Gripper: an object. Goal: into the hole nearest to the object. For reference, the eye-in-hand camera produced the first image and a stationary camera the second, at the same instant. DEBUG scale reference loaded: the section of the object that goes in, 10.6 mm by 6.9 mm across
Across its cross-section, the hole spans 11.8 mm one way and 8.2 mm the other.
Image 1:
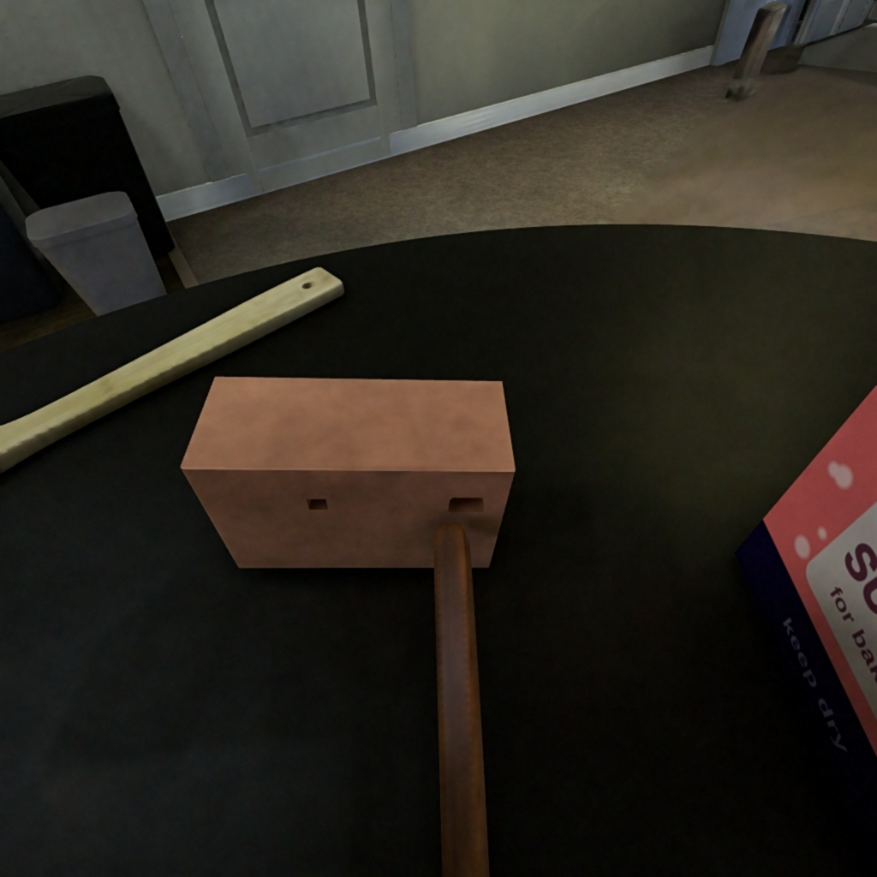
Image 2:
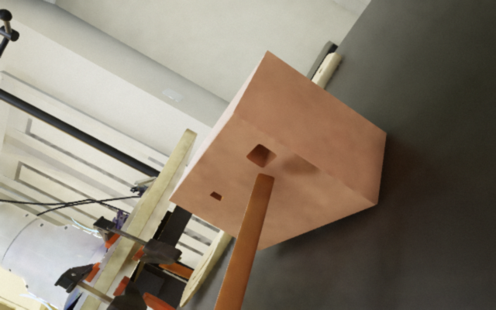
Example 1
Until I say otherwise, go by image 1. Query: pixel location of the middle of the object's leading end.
(450, 526)
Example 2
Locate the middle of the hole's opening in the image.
(467, 505)
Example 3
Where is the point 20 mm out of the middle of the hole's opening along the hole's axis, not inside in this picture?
(472, 565)
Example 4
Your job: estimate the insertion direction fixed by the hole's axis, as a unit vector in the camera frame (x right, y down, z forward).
[-0.02, -0.76, 0.64]
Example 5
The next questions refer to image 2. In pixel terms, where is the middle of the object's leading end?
(266, 178)
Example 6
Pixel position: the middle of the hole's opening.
(261, 156)
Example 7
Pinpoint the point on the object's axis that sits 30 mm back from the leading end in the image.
(244, 256)
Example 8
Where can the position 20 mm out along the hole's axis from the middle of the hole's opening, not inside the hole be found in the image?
(241, 202)
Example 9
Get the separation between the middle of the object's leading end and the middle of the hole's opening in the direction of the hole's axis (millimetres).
4 mm
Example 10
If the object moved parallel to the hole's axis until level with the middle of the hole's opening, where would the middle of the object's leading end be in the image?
(269, 170)
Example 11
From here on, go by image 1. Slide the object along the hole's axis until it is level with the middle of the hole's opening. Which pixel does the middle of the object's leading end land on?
(450, 516)
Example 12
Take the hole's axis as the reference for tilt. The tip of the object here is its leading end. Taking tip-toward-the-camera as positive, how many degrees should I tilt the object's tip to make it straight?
-5 degrees
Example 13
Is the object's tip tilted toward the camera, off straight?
Yes.
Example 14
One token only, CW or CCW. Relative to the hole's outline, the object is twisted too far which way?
CCW
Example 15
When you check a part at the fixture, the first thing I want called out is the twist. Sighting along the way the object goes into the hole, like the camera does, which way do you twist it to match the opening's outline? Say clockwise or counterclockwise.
clockwise
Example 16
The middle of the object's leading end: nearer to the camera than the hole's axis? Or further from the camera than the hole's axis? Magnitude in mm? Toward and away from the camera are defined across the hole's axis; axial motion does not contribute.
further, 6 mm
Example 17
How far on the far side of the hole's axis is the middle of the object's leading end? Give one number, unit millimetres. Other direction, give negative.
6
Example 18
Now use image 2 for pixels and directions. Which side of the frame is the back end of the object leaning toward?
Right
